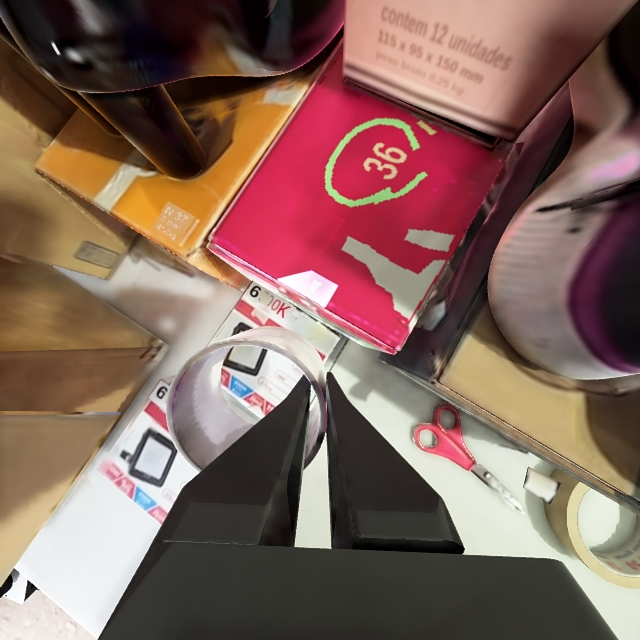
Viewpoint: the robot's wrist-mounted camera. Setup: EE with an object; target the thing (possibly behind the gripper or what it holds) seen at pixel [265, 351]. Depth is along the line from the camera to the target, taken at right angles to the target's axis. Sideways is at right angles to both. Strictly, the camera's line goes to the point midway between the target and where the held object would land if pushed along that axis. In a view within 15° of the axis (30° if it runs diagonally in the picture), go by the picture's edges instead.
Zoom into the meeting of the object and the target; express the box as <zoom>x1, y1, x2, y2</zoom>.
<zoom>160, 200, 500, 540</zoom>
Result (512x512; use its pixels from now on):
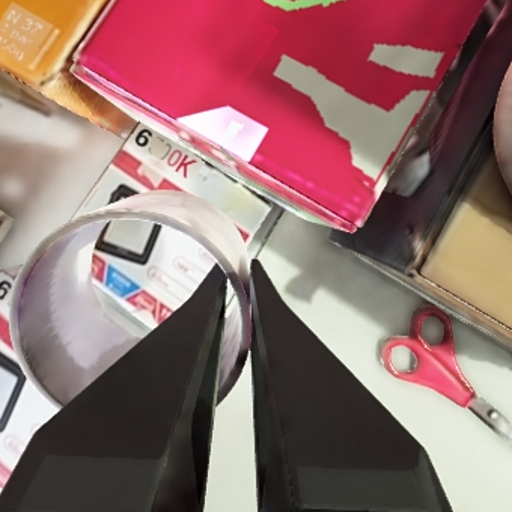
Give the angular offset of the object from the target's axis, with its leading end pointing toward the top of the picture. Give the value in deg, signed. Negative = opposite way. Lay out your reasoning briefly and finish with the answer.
Leading end at (167, 271)
30 mm back along its center line: (144, 305)
If it were straight, that would be at (142, 288)
The difference has a component of 16.9 px toward the bottom of the picture
At about 2.75 px/mm, that's 16.9 / 2.75 = 6.1 mm
Its rear end leans asin(6.1 / 30) = 12° that way, so its leading end points toward the top of the picture
=> 12
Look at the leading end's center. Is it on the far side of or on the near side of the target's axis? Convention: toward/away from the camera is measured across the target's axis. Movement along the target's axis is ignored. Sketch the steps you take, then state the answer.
Leading end at (167, 271), target at (159, 228)
Gap along the axis ≈ 42.5 mm
Pushed straight on, it lands at (187, 257)
Its miss has a component of 17.1 px to the near side
Scale that way ≈ 1.58 px/mm
Offset = 17.1 / 1.58 = 10.8 mm
=> near side
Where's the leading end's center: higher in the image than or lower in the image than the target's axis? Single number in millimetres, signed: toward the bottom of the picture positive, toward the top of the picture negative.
23.4
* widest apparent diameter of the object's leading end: 167 px
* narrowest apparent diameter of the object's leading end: 157 px
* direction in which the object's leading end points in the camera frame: [0.02, -0.10, 0.99]
